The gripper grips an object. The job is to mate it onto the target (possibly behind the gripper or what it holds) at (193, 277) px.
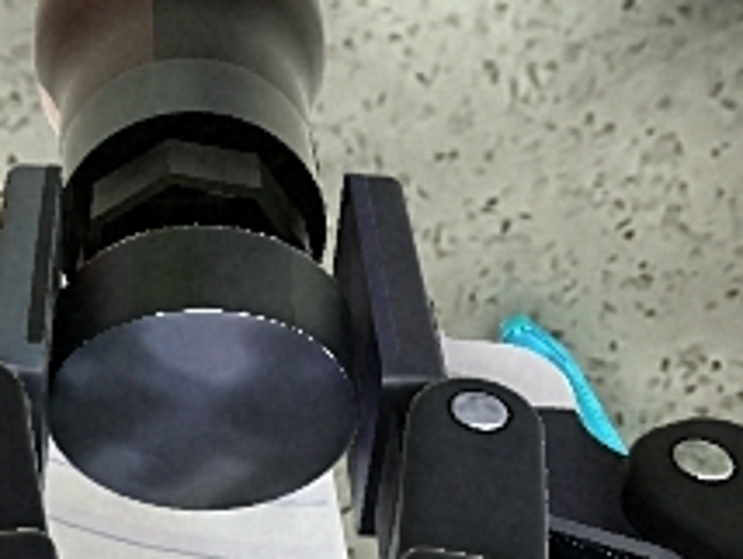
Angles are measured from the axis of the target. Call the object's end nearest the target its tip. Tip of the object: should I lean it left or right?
Left.
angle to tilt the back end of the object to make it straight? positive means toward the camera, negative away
+15.0°
